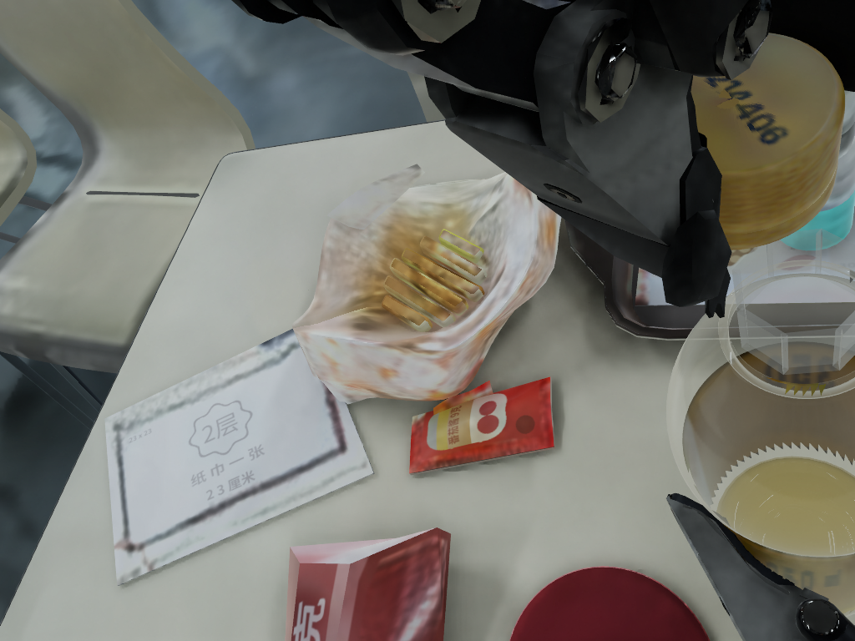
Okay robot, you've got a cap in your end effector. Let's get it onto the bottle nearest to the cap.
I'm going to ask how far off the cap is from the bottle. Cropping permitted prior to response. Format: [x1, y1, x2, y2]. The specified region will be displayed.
[415, 70, 855, 510]
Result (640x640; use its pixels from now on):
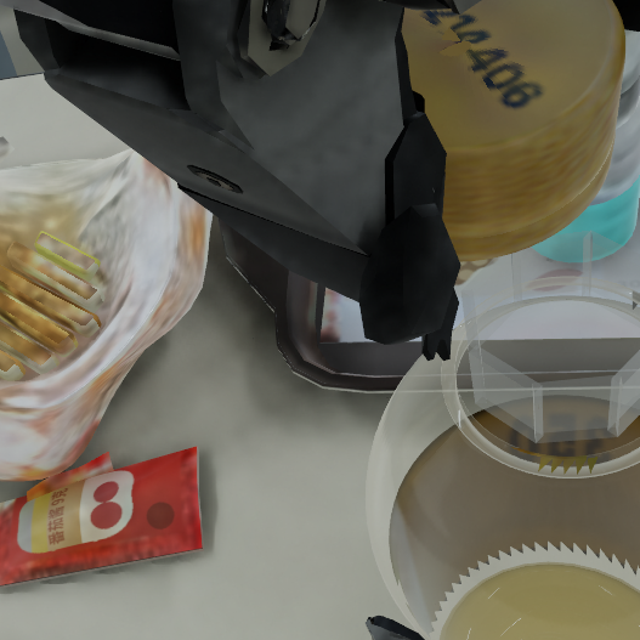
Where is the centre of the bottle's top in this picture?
(564, 309)
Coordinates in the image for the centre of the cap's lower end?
(461, 154)
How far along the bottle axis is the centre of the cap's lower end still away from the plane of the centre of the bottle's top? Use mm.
23.7 mm
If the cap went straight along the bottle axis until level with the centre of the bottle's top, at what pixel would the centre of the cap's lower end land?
(472, 276)
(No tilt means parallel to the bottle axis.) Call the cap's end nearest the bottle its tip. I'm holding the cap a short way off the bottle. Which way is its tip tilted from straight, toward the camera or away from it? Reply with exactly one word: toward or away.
away
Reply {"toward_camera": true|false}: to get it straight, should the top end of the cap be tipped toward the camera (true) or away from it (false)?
{"toward_camera": false}
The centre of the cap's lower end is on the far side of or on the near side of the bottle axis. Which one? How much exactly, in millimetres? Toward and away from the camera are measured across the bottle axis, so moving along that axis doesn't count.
far side, 5.7 mm
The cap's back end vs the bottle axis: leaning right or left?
right
